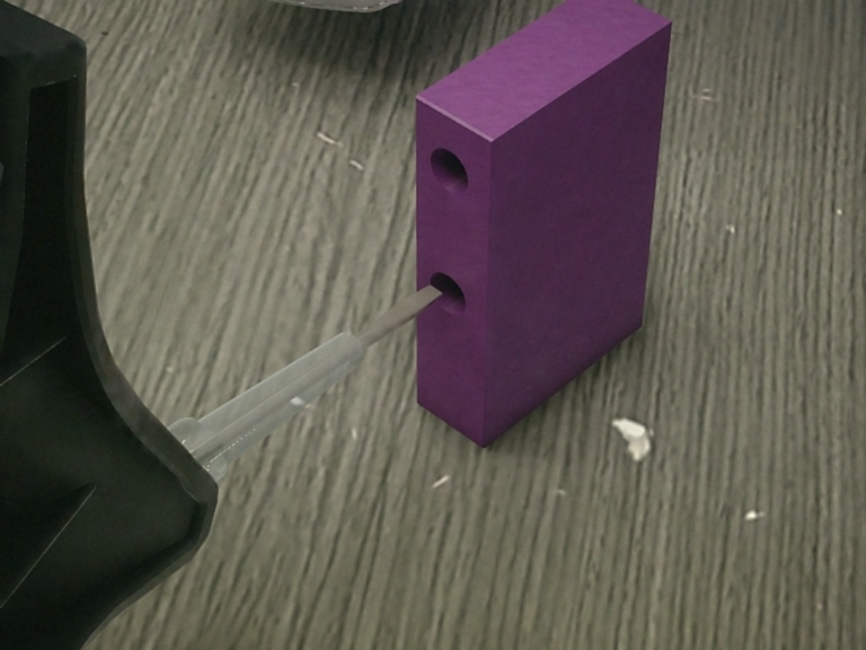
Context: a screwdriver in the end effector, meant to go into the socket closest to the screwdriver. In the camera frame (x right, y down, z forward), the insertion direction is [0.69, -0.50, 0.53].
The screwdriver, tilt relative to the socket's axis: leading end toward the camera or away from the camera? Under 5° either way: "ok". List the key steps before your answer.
Leading end at (436, 290)
50 mm back along its center line: (243, 422)
If it were straight, that would be at (221, 441)
The difference has a component of 24.0 px toward the camera
At about 2.73 px/mm, that's 24.0 / 2.73 = 8.8 mm
Its rear end leans asin(8.8 / 50) = 10° that way, so its leading end points away from the camera
Final answer: away
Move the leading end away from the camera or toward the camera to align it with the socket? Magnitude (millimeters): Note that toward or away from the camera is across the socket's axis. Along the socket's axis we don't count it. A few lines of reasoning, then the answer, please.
Leading end at (436, 290), socket at (447, 293)
Gap along the axis ≈ 2.1 mm
Pushed straight in, it lands at (444, 284)
Its miss has a component of 2.8 px toward the camera
Scale that way ≈ 3.1 px/mm
Offset = 2.8 / 3.1 = 0.9 mm
Final answer: 0.9 mm away
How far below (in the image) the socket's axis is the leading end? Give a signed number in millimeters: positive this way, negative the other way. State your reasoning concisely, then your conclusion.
Leading end at (436, 290), socket at (447, 293)
Gap along the axis ≈ 2.1 mm
Pushed straight in, it lands at (444, 284)
Its miss has a component of 9.9 px up in the image
Scale that way ≈ 5.74 px/mm
Offset = 9.9 / 5.74 = 1.7 mm
Final answer: -1.7
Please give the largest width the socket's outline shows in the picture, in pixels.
49
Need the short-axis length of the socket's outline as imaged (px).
26
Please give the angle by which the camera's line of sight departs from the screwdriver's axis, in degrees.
47
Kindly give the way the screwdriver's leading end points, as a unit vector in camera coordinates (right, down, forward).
[0.61, -0.43, 0.67]
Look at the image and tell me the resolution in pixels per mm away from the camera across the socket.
3.1
